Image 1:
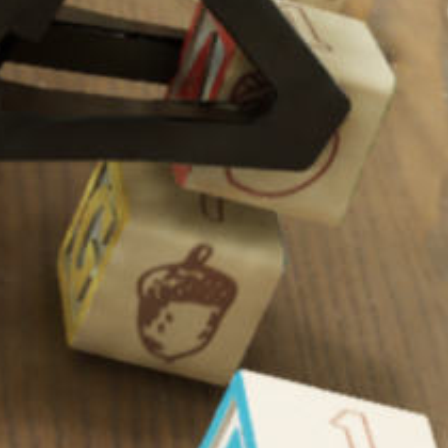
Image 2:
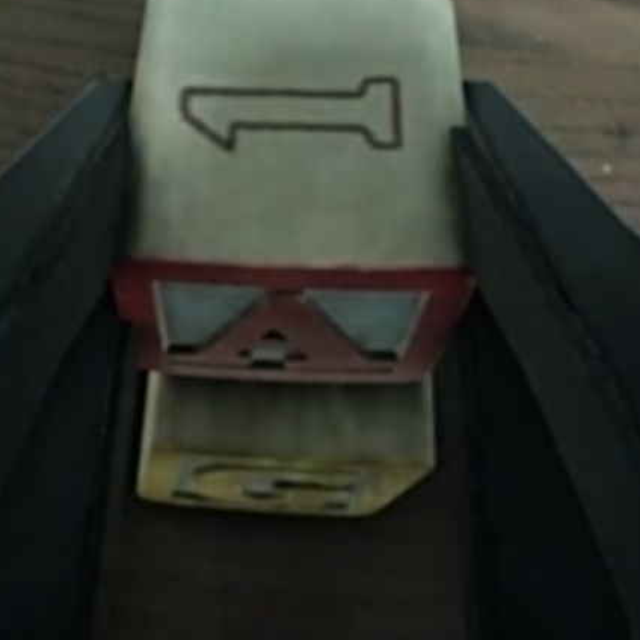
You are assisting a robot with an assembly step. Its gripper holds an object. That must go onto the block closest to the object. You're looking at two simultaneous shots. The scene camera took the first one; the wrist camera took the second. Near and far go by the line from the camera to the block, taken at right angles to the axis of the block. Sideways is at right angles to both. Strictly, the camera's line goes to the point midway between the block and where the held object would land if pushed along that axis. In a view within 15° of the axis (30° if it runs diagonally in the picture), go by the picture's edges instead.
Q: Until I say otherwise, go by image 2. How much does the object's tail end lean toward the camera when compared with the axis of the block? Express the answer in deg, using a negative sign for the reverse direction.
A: 4
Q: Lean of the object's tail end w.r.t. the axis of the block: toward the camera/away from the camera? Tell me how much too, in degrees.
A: toward, 4 deg
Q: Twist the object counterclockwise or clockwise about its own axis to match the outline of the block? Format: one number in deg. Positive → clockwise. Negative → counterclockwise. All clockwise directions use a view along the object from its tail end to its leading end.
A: 0
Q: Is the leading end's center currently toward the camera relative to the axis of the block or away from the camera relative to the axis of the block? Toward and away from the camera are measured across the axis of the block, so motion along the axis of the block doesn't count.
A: away
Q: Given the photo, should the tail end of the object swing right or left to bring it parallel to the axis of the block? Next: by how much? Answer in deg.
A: right, 7 deg
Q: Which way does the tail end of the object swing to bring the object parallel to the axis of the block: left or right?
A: right
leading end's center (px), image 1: (245,176)
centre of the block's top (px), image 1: (199,193)
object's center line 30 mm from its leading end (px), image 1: (302,27)
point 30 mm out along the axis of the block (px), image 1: (262,53)
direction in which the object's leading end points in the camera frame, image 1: [-0.36, 0.85, 0.37]
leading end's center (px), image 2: (284,254)
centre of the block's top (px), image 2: (302,331)
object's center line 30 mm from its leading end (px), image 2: (299,111)
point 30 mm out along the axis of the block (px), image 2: (369,209)
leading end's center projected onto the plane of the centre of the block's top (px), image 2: (278,269)
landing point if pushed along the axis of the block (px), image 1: (236,194)
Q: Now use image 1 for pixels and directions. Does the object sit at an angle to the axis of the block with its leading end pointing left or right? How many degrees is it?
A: right, 3 deg
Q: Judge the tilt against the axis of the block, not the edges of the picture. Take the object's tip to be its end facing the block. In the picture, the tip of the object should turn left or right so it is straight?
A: left
